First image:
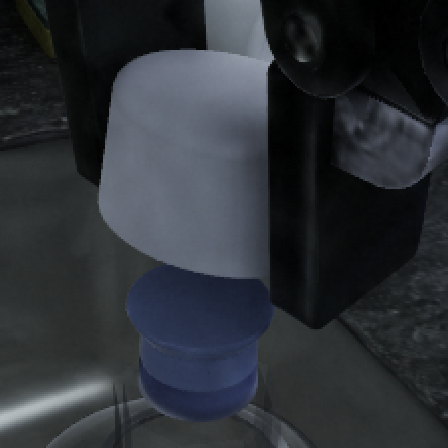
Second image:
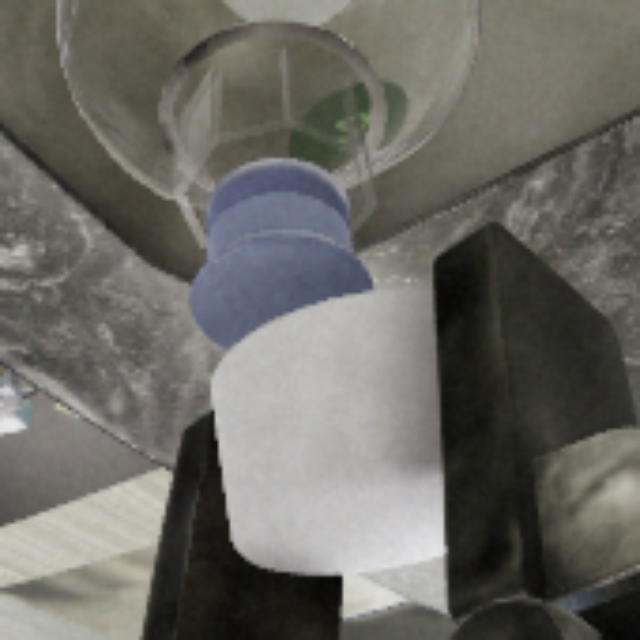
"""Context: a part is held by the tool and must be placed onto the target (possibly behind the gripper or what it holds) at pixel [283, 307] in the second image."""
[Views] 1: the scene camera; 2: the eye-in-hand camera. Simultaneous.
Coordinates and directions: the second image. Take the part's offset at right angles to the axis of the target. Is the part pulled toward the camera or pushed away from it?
pushed

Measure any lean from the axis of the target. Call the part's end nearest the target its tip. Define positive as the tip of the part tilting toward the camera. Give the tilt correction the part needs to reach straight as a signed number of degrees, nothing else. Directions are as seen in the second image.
-8

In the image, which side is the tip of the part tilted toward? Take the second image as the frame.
Left

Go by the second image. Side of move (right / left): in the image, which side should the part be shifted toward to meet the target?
Left
